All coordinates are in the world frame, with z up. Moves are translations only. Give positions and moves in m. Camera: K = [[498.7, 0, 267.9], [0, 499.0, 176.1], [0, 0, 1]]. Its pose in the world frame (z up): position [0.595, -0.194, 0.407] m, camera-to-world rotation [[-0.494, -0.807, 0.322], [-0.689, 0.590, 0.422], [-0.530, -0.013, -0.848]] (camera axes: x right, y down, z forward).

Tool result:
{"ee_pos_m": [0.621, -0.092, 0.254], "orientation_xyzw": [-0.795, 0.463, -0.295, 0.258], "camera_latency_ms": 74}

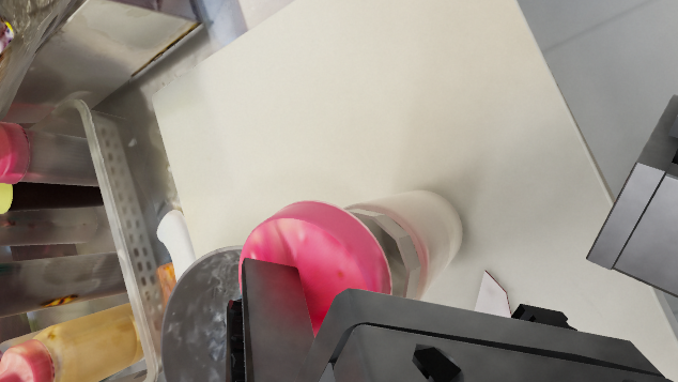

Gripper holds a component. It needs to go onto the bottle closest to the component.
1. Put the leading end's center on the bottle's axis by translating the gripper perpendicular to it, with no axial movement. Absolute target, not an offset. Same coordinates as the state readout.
[0.618, -0.091, 0.254]
